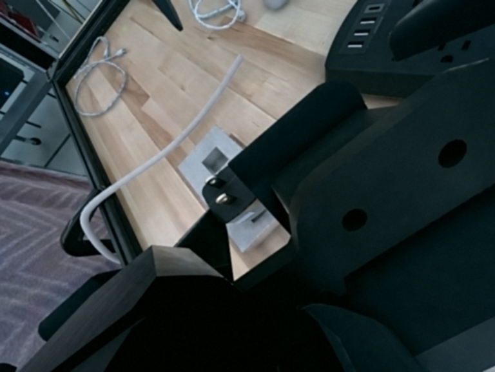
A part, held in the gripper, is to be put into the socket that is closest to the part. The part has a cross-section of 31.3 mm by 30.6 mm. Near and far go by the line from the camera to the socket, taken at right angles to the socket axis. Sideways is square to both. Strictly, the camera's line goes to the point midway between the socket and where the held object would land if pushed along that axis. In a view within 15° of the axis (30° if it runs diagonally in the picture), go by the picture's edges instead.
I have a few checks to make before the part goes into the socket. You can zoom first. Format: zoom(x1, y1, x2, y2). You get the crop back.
zoom(220, 130, 330, 240)
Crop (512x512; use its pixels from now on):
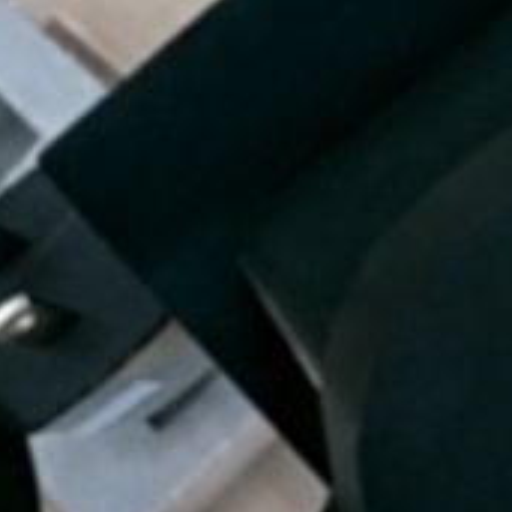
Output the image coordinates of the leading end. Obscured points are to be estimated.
(131, 322)
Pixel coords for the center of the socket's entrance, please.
(146, 326)
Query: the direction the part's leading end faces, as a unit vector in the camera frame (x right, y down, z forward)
[0.33, 0.18, 0.93]
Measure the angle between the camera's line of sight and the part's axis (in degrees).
20
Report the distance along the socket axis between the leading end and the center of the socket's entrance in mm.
13 mm
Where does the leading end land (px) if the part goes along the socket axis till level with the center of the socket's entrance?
(155, 333)
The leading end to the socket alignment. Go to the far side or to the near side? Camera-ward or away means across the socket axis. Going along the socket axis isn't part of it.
far side
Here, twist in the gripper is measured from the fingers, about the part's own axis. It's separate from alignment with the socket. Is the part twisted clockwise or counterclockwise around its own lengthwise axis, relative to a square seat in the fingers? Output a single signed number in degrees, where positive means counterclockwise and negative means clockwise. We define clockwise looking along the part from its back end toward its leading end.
0
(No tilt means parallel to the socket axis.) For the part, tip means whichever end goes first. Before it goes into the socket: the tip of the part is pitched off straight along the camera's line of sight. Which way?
Away from the lens
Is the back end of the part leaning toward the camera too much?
Yes
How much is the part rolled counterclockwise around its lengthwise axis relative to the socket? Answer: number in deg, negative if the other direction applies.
-8
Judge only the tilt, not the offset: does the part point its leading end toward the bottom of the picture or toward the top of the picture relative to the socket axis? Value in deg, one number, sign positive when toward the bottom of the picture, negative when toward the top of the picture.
-2
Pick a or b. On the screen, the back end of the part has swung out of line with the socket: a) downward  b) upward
a
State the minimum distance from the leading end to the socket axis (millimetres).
2
